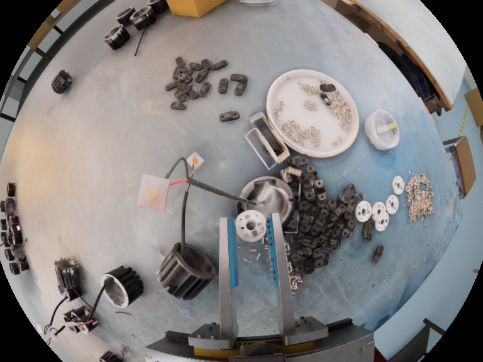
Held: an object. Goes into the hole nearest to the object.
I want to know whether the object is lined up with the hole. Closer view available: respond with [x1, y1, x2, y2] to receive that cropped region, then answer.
[180, 150, 330, 300]
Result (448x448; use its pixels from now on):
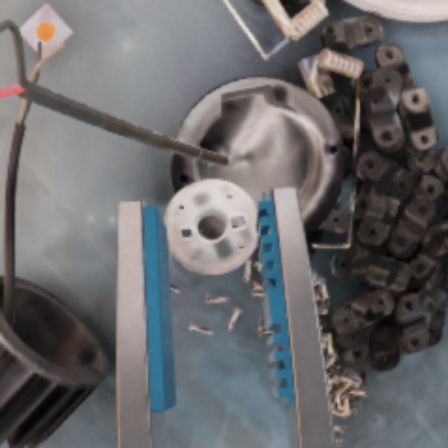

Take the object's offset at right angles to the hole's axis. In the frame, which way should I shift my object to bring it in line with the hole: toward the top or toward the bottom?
top

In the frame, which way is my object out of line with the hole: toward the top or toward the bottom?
bottom

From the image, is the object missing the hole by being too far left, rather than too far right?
Yes

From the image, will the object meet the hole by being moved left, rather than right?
No

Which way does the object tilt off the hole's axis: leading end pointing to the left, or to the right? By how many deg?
Can't tell exactly from this view: somewhere between 38° left and 7° right. A closer look or another angle would help.

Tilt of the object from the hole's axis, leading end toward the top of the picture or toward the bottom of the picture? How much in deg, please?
Hard to tell from this view: probably between 13° up and 32° down. I'd look again from closer, or from another side.
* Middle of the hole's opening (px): (259, 164)
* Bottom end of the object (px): (211, 226)
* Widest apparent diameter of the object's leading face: 97 px
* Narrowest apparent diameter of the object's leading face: 92 px
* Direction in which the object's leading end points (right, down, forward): [0.05, -0.02, 1.00]
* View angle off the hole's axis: 5°

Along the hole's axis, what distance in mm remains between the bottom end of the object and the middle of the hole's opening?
Can't tell exactly from nearly end-on: about 7 to 23 mm. A look from the side would settle it.
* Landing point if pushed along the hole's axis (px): (211, 220)
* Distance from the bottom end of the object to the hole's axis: 20.8 mm
